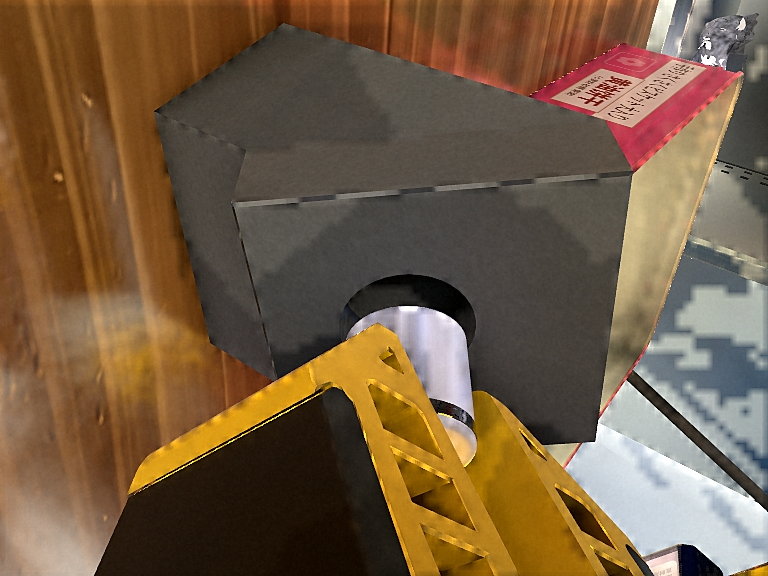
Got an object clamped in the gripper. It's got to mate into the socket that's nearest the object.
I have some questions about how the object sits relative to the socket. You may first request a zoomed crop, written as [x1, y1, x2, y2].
[280, 190, 560, 470]
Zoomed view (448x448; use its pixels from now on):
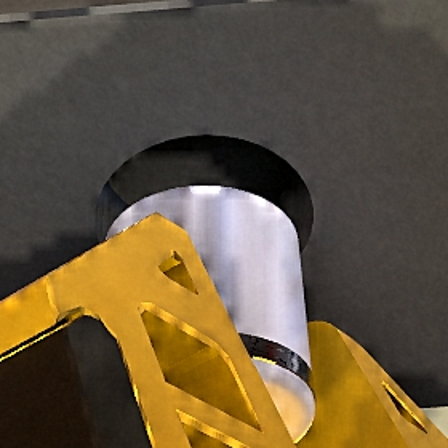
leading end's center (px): (201, 242)
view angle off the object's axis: 54.1°
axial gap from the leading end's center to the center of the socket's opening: 5.4 mm
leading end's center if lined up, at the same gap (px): (205, 253)
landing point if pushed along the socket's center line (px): (199, 211)
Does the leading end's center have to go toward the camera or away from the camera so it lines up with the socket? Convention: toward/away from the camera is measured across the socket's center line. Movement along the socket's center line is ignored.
away
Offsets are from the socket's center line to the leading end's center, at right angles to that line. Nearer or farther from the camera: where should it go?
farther
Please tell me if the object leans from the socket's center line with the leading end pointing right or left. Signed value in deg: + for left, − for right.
-0.5
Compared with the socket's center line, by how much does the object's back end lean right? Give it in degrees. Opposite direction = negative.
-0.5
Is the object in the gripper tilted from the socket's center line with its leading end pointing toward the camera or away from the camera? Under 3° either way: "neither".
toward
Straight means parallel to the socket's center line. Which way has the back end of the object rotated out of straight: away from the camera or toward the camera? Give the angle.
Away from the camera, 11.4°
